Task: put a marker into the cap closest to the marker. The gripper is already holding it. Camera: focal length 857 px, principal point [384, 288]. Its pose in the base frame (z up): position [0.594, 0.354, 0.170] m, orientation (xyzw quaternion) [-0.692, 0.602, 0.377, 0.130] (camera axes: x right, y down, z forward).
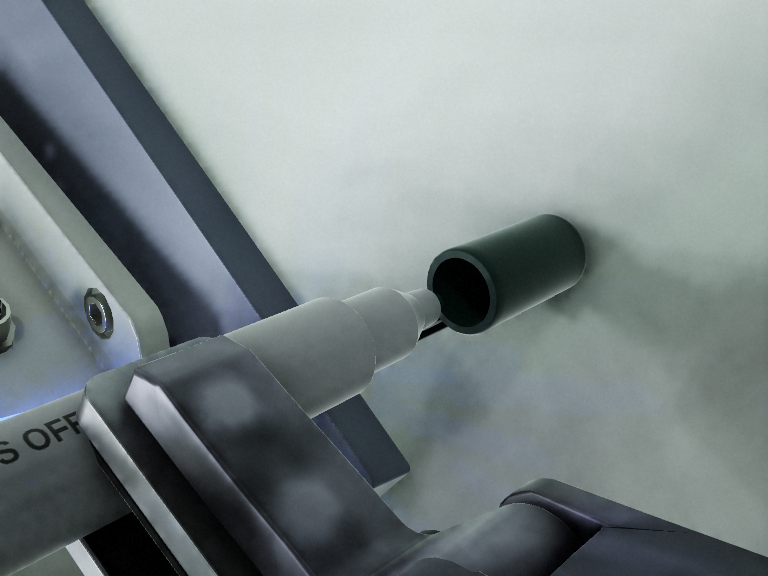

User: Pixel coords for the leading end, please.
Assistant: [438, 300]
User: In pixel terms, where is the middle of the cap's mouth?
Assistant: [460, 292]
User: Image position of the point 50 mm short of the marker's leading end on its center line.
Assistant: [247, 386]
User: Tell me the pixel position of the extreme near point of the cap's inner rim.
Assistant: [486, 281]
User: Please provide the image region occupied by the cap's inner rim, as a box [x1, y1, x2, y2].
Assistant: [433, 257, 490, 326]
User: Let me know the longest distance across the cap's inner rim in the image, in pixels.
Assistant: 72 px
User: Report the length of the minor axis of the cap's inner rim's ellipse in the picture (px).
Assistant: 53 px
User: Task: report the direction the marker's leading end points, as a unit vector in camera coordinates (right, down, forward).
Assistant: [0.63, -0.25, 0.74]
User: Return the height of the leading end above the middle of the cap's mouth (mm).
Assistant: 2.2 mm
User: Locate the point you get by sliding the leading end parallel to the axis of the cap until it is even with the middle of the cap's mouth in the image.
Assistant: [445, 297]
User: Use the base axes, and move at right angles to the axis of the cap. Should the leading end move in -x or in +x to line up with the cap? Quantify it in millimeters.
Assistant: +x, 1.9 mm
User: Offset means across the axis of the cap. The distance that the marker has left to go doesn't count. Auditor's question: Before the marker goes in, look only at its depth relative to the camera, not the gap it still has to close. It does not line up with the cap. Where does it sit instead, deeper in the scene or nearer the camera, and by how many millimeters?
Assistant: Deeper in the scene, 4.1 mm
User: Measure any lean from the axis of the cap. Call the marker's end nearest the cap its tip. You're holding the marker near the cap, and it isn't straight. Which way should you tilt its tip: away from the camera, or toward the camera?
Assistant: toward
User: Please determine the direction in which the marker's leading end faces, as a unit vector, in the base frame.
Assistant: [-0.04, 0.07, -1.00]
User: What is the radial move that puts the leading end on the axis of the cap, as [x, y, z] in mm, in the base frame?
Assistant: [1.9, -3.6, 0.0]
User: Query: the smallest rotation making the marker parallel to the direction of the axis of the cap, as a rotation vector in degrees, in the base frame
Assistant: [-4, -2, 0]
